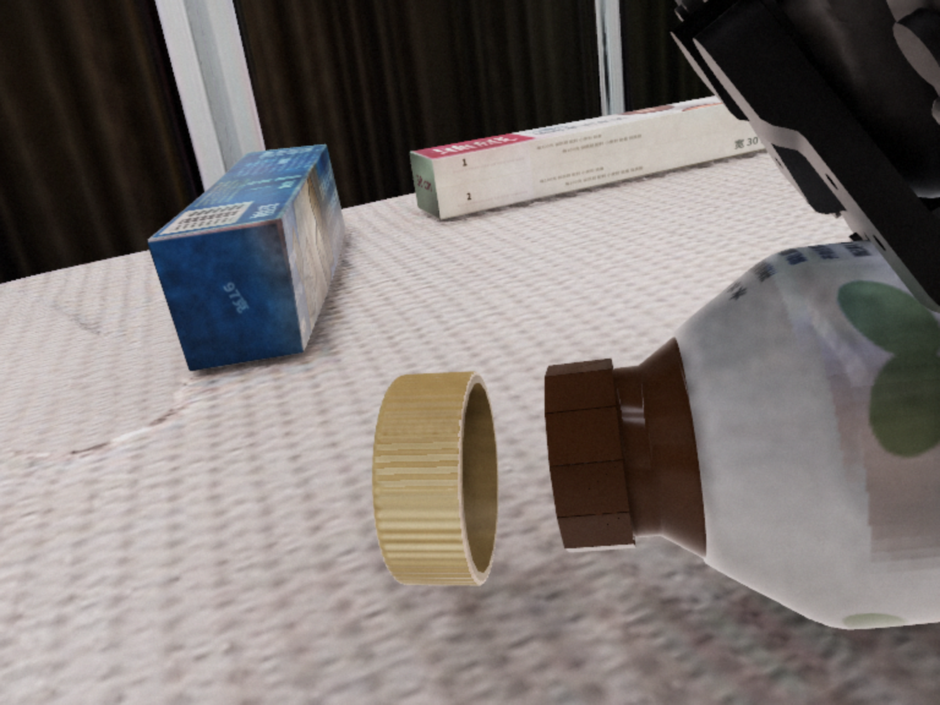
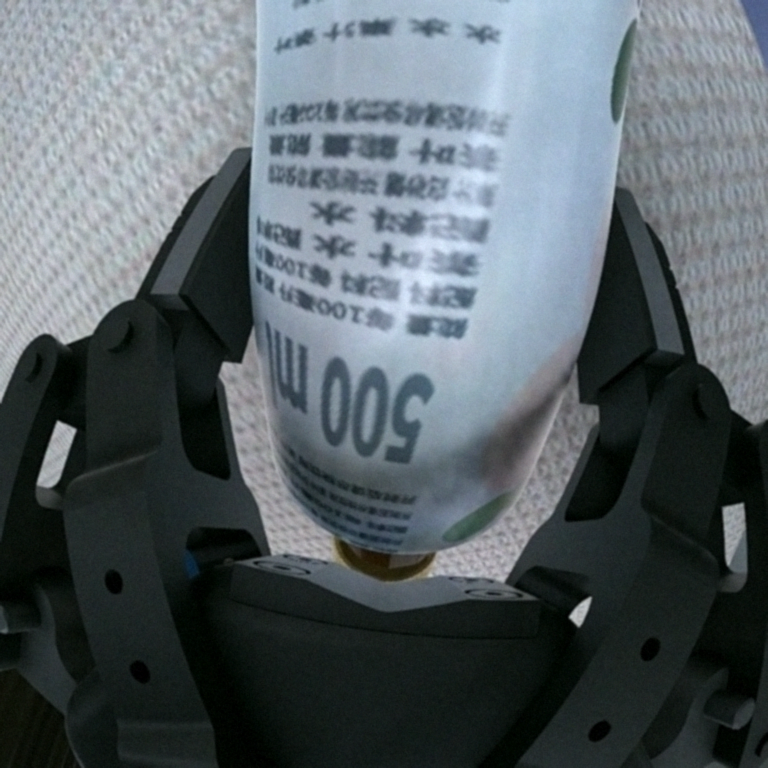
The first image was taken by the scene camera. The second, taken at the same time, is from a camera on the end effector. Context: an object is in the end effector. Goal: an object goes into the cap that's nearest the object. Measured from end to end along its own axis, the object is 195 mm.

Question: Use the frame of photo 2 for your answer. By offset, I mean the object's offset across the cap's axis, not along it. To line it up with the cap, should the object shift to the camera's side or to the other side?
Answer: the other side

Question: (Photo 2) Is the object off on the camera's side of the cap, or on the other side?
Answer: the camera's side

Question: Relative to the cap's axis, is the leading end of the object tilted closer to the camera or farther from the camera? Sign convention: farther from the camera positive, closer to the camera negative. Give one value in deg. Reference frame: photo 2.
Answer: 4

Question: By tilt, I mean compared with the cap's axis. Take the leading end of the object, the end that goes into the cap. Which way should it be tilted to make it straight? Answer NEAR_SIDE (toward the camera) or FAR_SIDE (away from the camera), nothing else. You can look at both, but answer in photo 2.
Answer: NEAR_SIDE

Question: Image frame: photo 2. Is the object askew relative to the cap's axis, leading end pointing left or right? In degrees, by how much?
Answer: right, 1 degree
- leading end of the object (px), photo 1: (558, 458)
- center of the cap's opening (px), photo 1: (481, 476)
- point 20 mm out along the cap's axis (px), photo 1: (592, 473)
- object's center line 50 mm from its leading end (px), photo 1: (864, 427)
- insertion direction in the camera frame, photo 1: [-0.98, 0.05, 0.19]
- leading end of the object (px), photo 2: (391, 522)
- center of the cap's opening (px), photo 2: (386, 535)
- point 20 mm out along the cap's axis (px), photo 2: (392, 501)
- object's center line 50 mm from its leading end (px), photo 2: (407, 405)
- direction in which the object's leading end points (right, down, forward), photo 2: [-0.05, 0.78, 0.62]
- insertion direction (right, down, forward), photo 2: [-0.09, 0.82, 0.57]
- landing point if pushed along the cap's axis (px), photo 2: (387, 544)
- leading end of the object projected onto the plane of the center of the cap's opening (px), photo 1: (478, 460)
